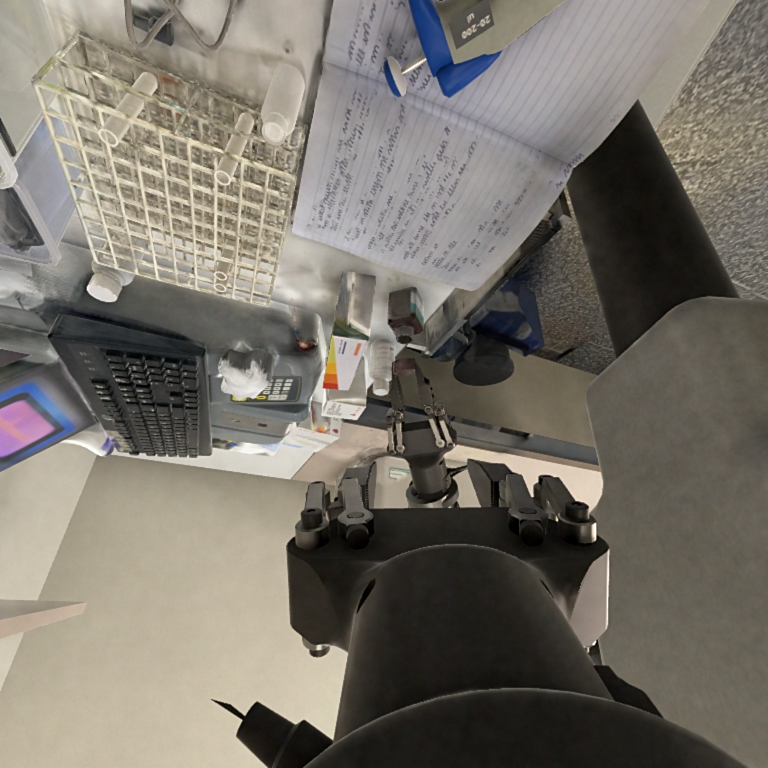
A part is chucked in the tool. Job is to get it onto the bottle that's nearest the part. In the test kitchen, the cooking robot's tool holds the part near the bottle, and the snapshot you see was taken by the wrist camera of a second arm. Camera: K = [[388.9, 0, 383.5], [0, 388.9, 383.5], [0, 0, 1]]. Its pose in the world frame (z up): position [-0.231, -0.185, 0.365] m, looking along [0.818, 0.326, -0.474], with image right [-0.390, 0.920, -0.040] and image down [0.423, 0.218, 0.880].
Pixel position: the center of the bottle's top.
[404, 339]
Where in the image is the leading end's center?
[403, 361]
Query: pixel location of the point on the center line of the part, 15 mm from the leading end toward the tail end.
[405, 372]
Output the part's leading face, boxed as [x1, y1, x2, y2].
[392, 357, 414, 364]
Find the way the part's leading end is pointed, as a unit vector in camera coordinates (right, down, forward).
[-0.08, -0.96, 0.26]
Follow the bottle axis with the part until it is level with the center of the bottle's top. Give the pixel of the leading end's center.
[404, 342]
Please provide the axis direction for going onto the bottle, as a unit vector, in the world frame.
[0.00, 0.00, -1.00]
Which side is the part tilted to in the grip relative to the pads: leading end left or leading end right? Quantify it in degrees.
right, 1°
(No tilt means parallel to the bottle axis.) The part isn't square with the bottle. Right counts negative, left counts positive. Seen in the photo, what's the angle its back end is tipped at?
-6°
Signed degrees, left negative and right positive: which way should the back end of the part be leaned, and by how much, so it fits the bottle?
-6°
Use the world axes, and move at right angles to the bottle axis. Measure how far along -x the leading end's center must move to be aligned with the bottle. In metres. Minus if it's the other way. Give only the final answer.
+0.0059
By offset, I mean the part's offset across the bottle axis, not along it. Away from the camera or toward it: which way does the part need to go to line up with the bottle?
toward
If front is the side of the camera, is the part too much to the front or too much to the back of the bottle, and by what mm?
Too much to the back, 6.3 mm.
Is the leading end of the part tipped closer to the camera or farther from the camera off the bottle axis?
closer
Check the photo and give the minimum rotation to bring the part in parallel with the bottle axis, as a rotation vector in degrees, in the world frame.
[11, -9, 0]
